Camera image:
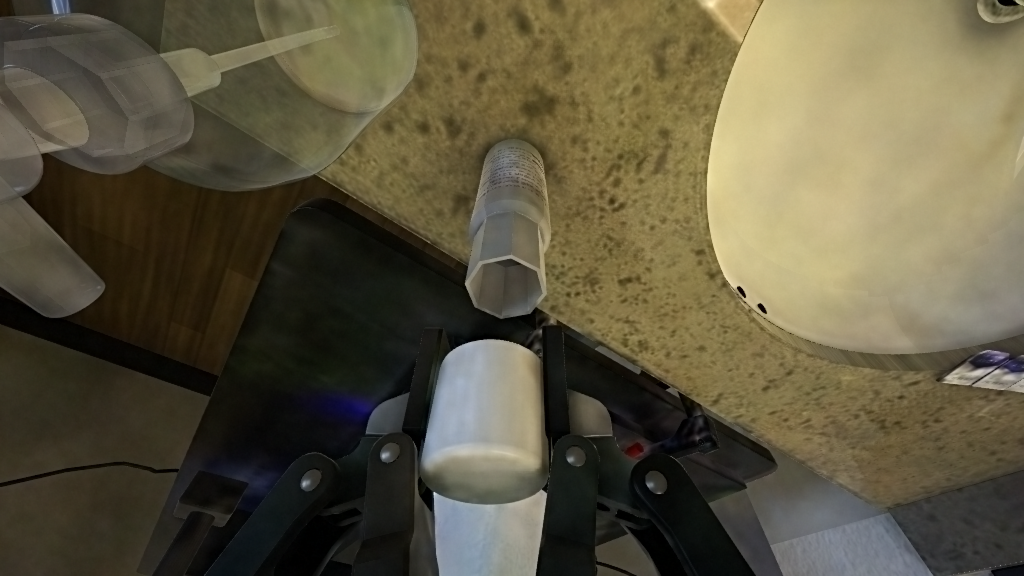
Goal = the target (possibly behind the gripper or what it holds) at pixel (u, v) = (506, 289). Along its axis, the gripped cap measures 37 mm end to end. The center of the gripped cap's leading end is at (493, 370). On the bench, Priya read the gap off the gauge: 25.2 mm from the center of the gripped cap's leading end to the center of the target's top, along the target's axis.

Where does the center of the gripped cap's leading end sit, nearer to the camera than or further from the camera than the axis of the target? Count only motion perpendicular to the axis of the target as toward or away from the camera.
Further
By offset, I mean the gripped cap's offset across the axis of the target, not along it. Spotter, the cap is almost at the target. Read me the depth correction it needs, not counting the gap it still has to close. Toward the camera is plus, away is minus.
+15.6 mm
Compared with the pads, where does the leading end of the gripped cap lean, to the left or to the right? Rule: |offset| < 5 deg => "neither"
neither
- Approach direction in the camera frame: [0.03, -0.62, 0.78]
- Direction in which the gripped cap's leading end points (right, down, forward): [0.01, -0.64, 0.77]
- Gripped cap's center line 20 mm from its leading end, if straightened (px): (489, 424)
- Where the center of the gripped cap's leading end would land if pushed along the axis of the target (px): (497, 319)
